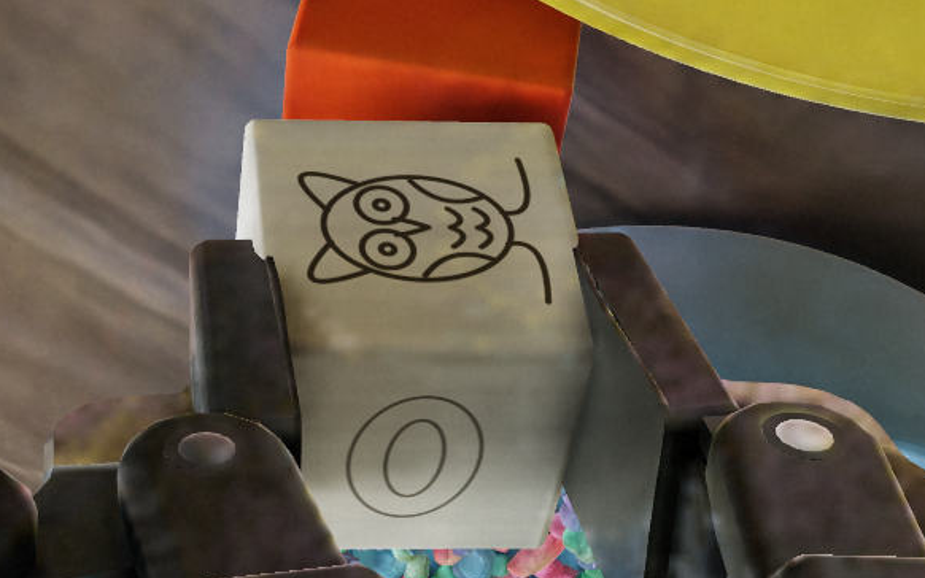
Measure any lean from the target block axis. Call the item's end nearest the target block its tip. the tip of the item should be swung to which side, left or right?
right

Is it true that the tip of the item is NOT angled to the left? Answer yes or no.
no

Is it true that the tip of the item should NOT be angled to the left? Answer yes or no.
yes

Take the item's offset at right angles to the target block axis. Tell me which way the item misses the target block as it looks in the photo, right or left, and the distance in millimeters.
Left, 2 millimeters

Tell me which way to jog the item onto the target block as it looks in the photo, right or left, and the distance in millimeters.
Right, 2 millimeters
